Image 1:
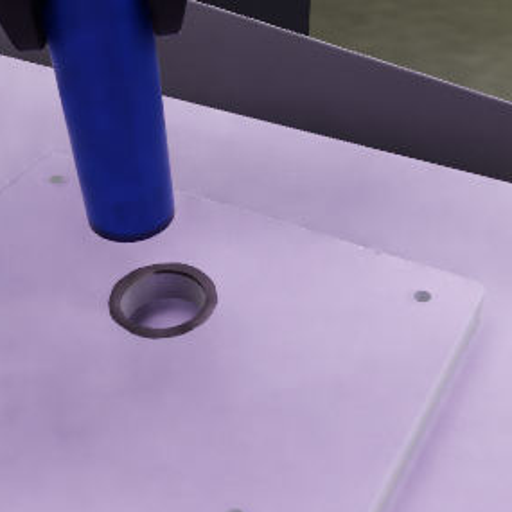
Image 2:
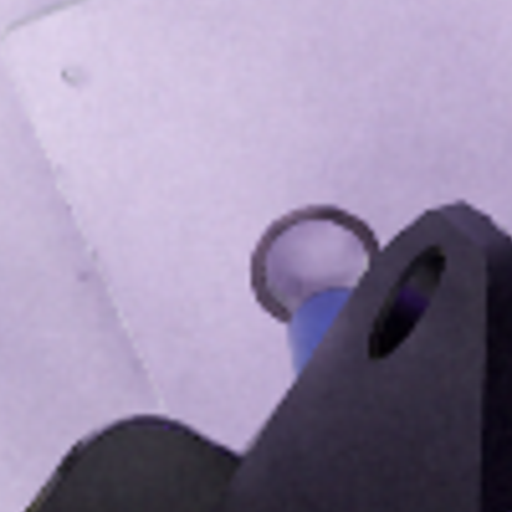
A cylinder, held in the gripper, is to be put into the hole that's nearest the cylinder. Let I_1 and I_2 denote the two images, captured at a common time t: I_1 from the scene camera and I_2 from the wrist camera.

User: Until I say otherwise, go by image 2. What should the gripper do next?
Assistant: Swing the cylinder's tail end 3.1 degrees left and 2.6 degrees farther from the camera, pivoting on its leading end. Shift the cylinder 1.8 mm left and 3.9 mm closer to the camera. Then push it straight in.
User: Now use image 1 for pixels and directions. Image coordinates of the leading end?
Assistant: [131, 214]
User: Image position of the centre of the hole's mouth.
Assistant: [162, 298]
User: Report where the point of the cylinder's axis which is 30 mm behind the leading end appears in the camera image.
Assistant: [107, 66]
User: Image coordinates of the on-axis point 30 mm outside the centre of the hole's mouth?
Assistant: [147, 170]
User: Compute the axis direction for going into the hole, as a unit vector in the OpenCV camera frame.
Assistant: [0.06, 0.69, 0.72]
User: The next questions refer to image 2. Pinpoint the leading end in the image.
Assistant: [338, 335]
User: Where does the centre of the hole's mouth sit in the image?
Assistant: [316, 270]
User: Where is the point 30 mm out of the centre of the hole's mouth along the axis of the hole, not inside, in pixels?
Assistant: [327, 340]
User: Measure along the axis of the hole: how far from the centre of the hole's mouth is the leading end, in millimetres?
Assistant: 19.7 mm
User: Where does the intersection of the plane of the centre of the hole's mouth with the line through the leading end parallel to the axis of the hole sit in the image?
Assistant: [331, 290]
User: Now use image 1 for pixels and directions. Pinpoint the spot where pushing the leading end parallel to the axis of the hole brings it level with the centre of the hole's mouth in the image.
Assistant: [143, 294]
